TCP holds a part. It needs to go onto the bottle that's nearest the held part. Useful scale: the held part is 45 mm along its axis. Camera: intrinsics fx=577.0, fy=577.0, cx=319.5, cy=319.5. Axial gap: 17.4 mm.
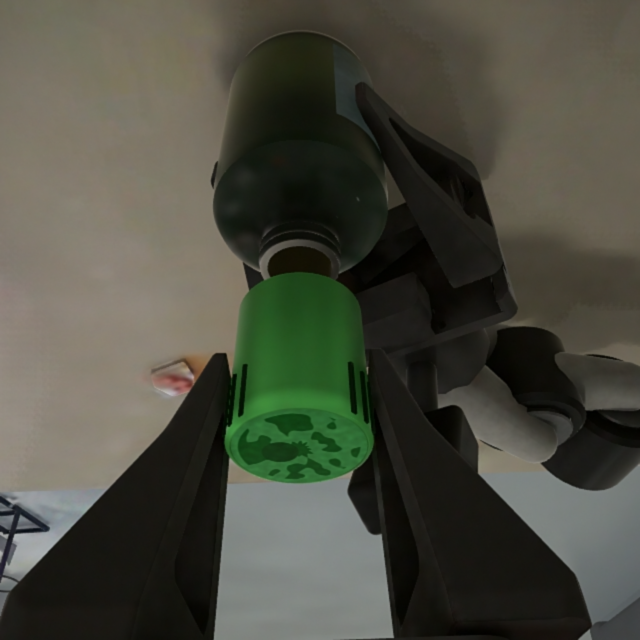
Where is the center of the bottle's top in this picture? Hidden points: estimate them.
(299, 271)
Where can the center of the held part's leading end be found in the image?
(300, 317)
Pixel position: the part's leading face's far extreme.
(299, 357)
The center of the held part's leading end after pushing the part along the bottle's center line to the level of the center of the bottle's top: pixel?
(300, 275)
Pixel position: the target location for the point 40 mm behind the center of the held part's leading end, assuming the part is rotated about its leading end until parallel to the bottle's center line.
(298, 438)
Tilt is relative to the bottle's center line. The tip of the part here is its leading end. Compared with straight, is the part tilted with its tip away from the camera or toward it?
It's tilted with its tip away from the camera.
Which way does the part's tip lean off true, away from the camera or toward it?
Away
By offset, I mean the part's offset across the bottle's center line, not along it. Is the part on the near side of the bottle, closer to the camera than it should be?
No
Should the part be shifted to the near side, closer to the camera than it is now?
Yes
